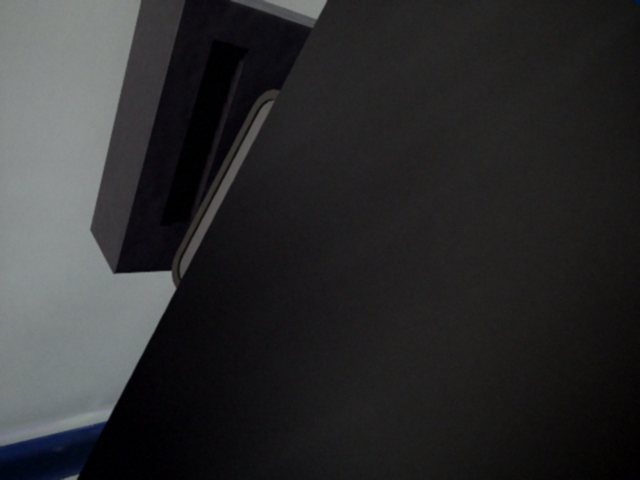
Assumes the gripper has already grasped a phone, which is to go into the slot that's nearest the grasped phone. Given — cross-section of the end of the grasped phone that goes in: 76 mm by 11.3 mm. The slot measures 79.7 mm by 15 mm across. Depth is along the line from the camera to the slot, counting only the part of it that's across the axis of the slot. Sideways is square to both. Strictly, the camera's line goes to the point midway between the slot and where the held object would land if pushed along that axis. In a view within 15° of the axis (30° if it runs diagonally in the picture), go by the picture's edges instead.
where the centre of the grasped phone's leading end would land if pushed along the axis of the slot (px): (185, 141)

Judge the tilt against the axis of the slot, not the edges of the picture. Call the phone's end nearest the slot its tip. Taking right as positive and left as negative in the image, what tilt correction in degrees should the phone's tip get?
4°
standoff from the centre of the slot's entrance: 35.1 mm

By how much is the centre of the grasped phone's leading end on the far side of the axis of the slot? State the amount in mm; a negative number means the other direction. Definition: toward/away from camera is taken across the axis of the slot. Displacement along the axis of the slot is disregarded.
-5.5

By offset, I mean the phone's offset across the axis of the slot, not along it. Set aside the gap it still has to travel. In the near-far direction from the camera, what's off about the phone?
It's too near the camera.
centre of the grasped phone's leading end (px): (225, 186)

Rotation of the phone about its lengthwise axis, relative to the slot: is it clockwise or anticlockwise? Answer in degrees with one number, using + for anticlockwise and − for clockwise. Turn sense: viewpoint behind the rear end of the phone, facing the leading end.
-14
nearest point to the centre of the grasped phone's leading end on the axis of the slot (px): (242, 186)
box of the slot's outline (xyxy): [159, 39, 248, 226]

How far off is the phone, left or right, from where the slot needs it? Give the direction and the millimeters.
4.4 mm left
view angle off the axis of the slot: 36°

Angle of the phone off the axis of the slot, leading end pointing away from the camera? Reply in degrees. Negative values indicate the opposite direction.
1
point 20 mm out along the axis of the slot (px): (224, 166)
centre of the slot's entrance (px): (201, 142)
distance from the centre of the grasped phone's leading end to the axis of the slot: 7.0 mm
